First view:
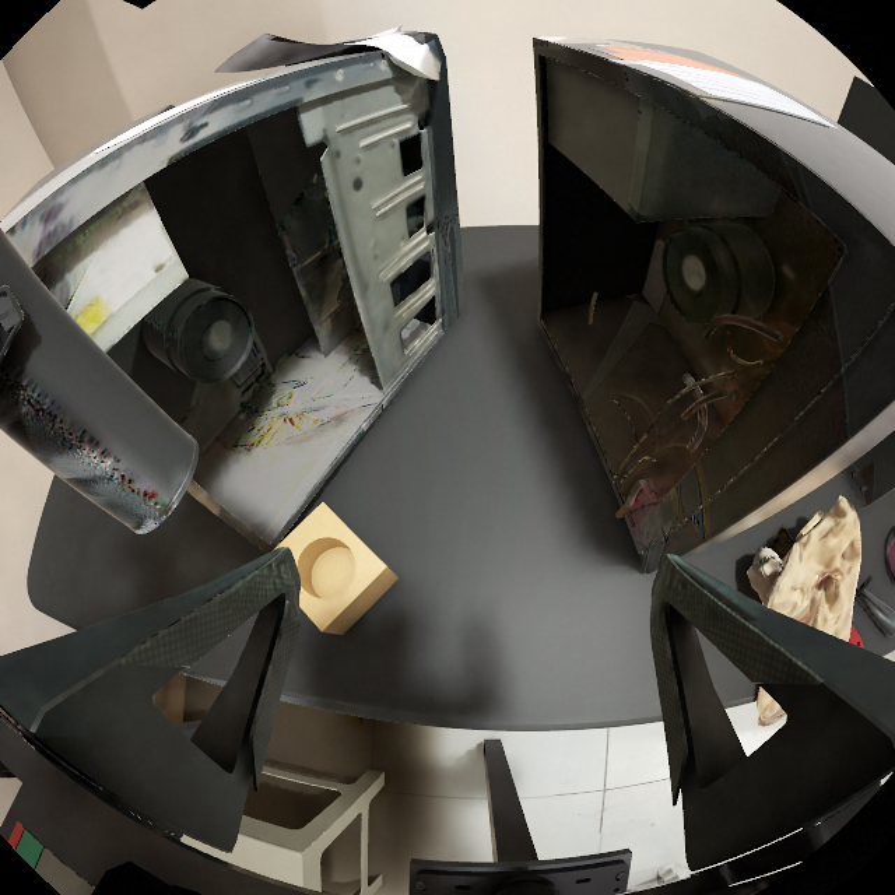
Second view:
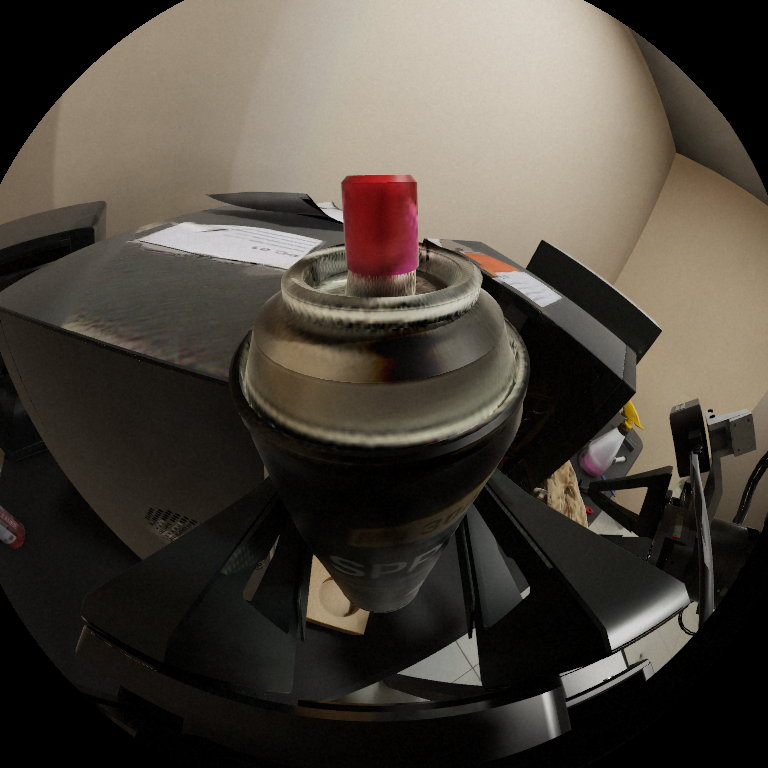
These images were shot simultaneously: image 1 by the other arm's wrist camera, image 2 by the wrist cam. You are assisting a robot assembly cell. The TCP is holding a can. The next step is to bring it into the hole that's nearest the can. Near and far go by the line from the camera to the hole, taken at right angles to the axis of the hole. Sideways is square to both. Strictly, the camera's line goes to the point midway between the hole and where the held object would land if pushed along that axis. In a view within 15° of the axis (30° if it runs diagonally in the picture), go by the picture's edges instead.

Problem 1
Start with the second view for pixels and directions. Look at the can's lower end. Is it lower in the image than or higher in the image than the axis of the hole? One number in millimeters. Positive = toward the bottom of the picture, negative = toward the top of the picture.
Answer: 12.3
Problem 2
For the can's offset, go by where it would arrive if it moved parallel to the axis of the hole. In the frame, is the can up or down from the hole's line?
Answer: It's down from the line in the frame.
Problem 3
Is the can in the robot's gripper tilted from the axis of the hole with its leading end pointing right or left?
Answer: right
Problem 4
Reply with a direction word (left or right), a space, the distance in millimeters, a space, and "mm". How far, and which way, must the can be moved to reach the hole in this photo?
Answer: right 11.3 mm
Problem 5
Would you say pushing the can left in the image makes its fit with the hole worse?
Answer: Yes
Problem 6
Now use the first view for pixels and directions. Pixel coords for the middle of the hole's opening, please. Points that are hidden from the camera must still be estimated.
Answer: [325, 567]
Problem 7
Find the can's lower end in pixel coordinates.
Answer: [162, 483]
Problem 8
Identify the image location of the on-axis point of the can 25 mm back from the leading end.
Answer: [123, 453]
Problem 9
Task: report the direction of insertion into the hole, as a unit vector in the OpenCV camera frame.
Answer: [0.06, 0.47, 0.88]
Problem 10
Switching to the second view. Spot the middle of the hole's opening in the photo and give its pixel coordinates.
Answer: [341, 595]
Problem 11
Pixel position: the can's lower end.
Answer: [380, 571]
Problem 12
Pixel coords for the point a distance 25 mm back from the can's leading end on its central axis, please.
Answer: [380, 562]
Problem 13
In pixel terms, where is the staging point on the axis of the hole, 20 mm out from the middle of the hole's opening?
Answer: [344, 593]
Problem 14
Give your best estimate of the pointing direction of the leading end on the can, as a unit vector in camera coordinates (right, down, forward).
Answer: [-0.01, 0.75, 0.66]
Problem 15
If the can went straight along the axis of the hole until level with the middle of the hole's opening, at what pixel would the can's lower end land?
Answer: [331, 604]
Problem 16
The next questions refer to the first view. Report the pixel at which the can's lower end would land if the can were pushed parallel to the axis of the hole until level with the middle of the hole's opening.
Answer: [307, 572]
